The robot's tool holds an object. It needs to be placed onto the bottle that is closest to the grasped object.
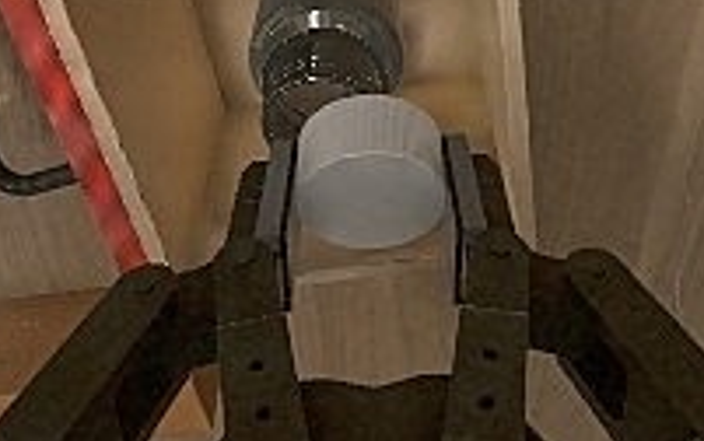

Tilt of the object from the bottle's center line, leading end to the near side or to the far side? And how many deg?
near side, 8°
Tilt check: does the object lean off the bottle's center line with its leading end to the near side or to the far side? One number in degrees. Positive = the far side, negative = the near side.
-8
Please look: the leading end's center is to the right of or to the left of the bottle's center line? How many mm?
right, 13 mm
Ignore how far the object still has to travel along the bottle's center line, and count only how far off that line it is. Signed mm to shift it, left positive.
13 mm
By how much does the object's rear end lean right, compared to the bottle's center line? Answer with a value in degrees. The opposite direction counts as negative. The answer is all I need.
1
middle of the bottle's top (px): [322, 126]
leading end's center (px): [370, 144]
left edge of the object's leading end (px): [298, 144]
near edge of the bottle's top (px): [322, 76]
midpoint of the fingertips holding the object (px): [370, 180]
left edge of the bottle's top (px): [259, 125]
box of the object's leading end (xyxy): [298, 94, 440, 190]
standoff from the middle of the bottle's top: 7 mm
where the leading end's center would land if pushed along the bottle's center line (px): [370, 126]
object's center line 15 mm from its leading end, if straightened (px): [370, 186]
